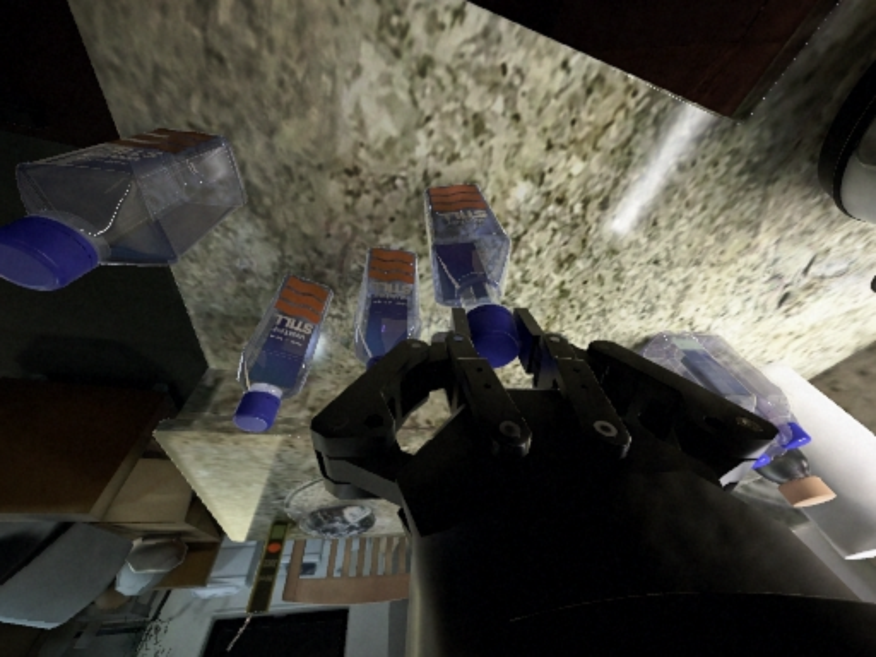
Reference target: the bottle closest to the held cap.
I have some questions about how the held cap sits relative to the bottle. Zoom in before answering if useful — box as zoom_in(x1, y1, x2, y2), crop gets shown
zoom_in(370, 240, 550, 420)
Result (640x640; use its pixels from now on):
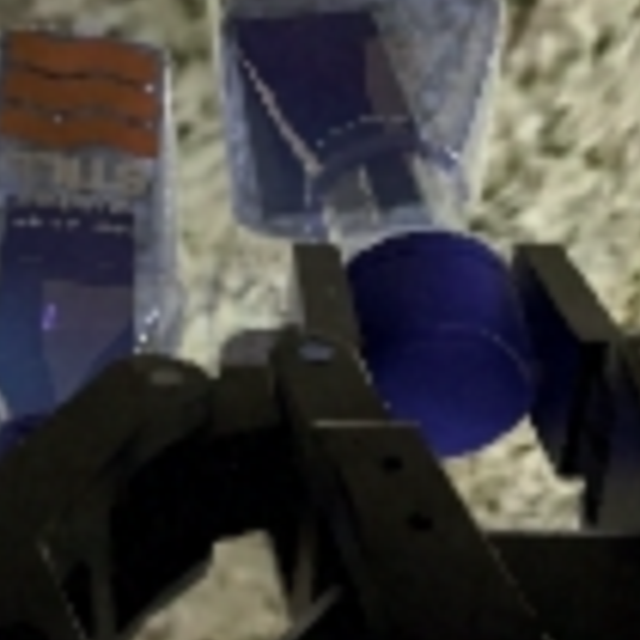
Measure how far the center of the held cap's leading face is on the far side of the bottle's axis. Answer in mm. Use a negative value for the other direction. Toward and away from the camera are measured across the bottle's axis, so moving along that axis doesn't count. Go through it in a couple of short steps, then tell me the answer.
Leading end at [419, 303], bottle at [408, 273]
Gap along the axis ≈ 15.6 mm
Pushed straight on, it lands at [401, 246]
Its miss has a component of 28.2 px to the near side
Scale that way ≈ 4.18 px/mm
Offset = 28.2 / 4.18 = 6.7 mm
=> -6.7
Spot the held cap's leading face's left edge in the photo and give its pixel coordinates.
[328, 326]
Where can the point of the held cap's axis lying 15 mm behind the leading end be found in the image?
[431, 369]
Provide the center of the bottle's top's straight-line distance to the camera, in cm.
19.1 cm
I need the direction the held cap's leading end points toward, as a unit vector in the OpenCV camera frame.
[0.00, -0.69, 0.72]
